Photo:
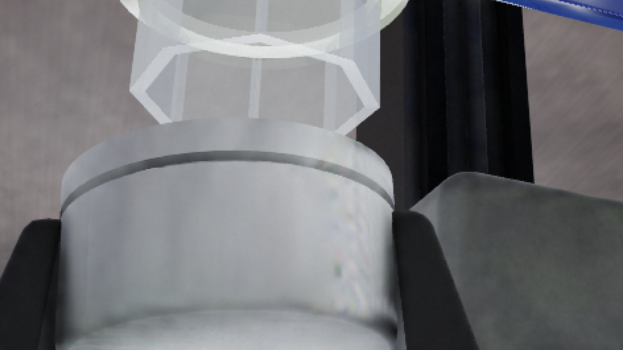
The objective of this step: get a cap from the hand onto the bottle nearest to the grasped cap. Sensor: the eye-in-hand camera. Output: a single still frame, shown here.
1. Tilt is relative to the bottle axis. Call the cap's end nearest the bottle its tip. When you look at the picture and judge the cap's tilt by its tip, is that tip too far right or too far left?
The tip is too far left.
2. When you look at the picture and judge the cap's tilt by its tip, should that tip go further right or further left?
The tip should go further right.
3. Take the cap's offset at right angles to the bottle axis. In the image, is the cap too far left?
Yes
